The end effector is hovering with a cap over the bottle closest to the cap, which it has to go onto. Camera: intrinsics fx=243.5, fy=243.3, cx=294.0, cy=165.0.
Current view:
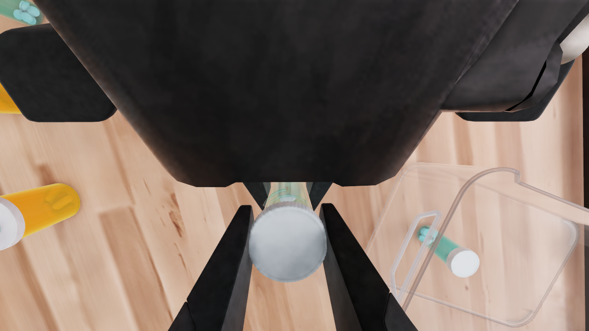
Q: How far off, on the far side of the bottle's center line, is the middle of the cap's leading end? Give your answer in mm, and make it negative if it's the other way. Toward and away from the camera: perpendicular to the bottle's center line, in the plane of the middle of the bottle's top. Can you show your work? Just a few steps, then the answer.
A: Leading end at (287, 237), bottle at (288, 220)
Gap along the axis ≈ 19.4 mm
Pushed straight on, it lands at (287, 217)
Its miss has a component of 3.4 px towards the camera
Scale that way ≈ 2.22 px/mm
Offset = 3.4 / 2.22 = 1.5 mm
So: -1.5
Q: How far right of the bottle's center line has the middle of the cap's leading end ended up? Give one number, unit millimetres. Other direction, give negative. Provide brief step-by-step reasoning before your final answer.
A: Leading end at (287, 237), bottle at (288, 220)
Gap along the axis ≈ 19.4 mm
Pushed straight on, it lands at (287, 217)
Its miss has a component of 1.0 px left
Scale that way ≈ 2.33 px/mm
Offset = 1.0 / 2.33 = 0.4 mm
So: -0.4
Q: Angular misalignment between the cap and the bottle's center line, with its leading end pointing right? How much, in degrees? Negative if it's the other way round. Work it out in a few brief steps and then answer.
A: Leading end at (287, 237)
10 mm back along its center line: (288, 250)
If it were straight, that would be at (287, 251)
The difference has a component of 0.5 px right
At about 3.23 px/mm, that's 0.5 / 3.23 = 0.2 mm
Its rear end leans asin(0.2 / 10) = 1° that way, so its leading end points left
So: -1
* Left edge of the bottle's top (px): (261, 221)
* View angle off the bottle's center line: 22°
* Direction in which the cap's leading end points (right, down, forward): [-0.05, -0.11, 0.99]
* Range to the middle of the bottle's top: 10.8 cm
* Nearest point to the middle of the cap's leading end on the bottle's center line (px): (288, 241)
